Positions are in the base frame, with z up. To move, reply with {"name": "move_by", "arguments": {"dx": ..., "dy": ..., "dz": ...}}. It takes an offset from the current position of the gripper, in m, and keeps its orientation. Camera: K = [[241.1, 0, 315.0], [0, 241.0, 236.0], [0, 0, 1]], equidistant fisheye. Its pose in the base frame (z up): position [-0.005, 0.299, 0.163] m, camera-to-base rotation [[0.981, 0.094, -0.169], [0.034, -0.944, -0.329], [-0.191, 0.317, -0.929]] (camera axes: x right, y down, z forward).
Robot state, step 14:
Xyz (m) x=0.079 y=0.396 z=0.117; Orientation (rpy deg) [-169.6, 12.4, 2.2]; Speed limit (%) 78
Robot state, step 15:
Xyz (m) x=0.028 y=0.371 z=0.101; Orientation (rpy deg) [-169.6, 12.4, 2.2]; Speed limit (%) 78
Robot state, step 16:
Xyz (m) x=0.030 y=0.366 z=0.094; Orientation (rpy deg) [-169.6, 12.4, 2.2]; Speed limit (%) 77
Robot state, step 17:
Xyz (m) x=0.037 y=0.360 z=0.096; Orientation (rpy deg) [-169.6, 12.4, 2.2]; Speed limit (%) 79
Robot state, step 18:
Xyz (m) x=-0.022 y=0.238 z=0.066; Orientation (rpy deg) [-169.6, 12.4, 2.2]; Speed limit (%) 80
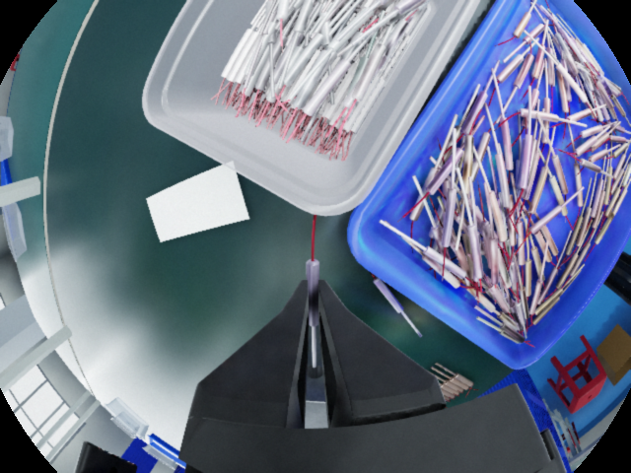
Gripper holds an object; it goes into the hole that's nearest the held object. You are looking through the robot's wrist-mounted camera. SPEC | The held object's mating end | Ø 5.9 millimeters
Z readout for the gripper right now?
0.066
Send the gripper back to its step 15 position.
{"name": "move_by", "arguments": {"dx": 0.050, "dy": 0.133, "dz": 0.035}}
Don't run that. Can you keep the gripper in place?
{"name": "move_by", "arguments": {"dx": 0.000, "dy": 0.000, "dz": 0.000}}
